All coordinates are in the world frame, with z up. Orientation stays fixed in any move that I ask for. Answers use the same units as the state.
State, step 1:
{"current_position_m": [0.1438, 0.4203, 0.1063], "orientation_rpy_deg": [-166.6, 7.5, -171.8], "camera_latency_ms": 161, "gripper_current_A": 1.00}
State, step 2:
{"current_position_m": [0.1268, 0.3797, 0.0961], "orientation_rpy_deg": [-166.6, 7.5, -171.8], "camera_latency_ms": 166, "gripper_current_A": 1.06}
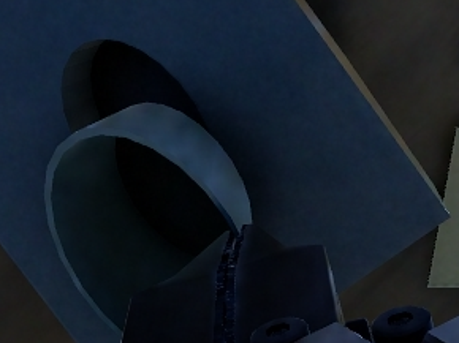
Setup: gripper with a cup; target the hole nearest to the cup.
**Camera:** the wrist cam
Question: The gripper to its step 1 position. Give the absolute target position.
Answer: [0.1438, 0.4203, 0.1063]
